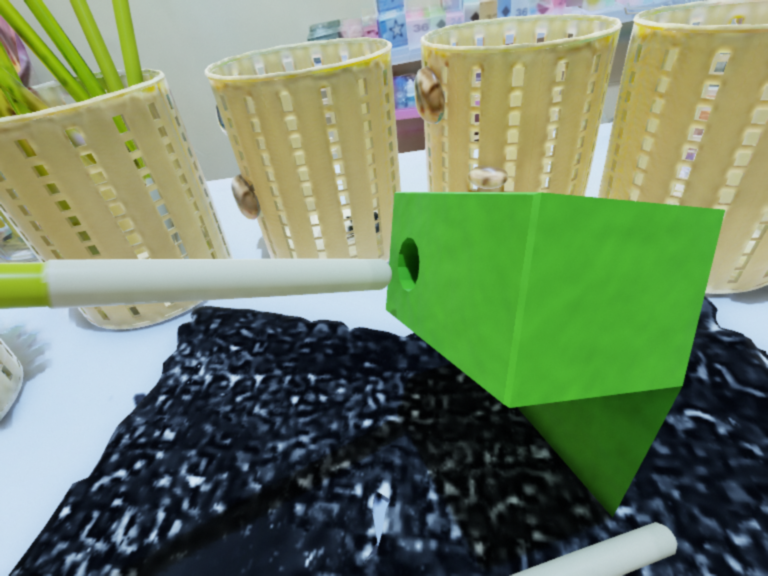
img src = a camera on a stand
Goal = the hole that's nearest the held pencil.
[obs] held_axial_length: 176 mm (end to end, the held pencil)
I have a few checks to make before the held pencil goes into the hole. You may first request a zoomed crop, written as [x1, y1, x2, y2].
[260, 200, 440, 380]
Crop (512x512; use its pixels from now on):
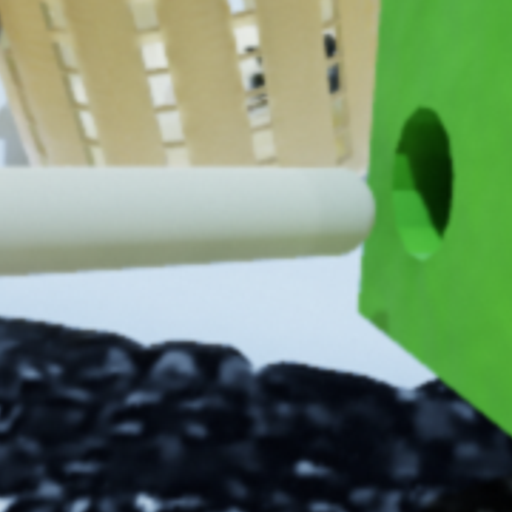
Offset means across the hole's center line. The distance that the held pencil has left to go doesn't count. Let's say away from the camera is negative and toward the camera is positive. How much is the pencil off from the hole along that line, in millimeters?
-2.9 mm
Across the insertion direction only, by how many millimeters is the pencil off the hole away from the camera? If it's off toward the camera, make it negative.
+2.9 mm
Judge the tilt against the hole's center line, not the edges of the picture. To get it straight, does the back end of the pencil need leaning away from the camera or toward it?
Away from the camera
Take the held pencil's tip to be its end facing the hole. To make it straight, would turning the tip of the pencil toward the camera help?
Yes
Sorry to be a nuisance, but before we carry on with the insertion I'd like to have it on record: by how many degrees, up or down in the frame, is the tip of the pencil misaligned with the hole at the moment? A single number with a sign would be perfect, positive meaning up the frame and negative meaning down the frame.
+2°
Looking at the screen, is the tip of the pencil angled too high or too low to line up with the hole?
Too high
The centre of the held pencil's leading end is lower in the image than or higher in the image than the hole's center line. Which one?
Lower
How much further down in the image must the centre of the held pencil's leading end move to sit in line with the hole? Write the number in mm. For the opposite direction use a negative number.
-2.4
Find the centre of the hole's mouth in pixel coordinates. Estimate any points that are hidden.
(421, 183)
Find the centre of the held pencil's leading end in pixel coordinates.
(358, 210)
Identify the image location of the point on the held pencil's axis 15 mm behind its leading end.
(197, 215)
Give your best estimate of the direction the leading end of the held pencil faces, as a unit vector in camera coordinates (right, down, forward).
[0.84, -0.04, 0.54]
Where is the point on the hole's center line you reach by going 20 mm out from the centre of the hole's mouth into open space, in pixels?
(184, 179)
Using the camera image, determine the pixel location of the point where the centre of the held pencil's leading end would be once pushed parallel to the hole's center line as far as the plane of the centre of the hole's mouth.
(407, 211)
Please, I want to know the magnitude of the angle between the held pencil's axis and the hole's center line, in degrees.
13
